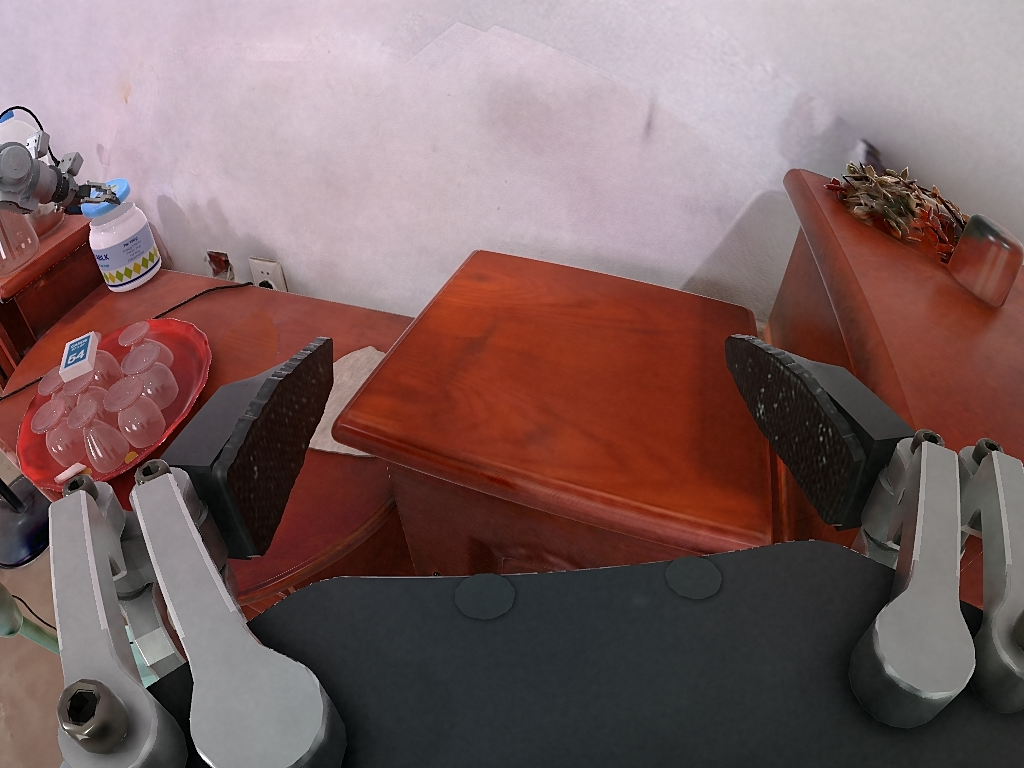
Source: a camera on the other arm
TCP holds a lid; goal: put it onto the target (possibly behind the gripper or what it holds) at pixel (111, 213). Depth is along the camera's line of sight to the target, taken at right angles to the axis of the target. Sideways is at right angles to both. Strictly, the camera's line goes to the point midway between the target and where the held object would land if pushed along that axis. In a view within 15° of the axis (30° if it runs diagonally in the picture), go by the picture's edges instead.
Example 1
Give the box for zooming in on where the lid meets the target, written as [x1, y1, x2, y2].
[60, 150, 160, 250]
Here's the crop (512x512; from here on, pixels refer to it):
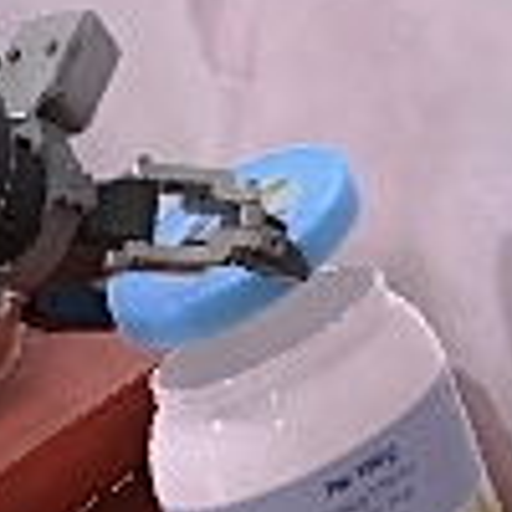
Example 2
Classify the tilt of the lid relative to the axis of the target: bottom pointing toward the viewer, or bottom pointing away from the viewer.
away
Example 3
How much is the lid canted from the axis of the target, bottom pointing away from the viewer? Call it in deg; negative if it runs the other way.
10
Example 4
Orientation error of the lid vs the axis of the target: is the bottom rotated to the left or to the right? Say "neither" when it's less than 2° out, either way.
right
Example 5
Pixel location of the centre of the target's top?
(265, 326)
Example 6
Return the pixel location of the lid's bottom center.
(240, 259)
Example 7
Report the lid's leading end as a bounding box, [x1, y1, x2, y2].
[120, 174, 363, 350]
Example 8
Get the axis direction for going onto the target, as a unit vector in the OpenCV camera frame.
[-0.01, 0.72, 0.69]
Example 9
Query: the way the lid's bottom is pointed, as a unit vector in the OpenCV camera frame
[-0.08, 0.58, 0.81]
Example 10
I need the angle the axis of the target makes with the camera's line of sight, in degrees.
75°
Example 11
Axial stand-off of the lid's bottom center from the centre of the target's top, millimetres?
31.8 mm
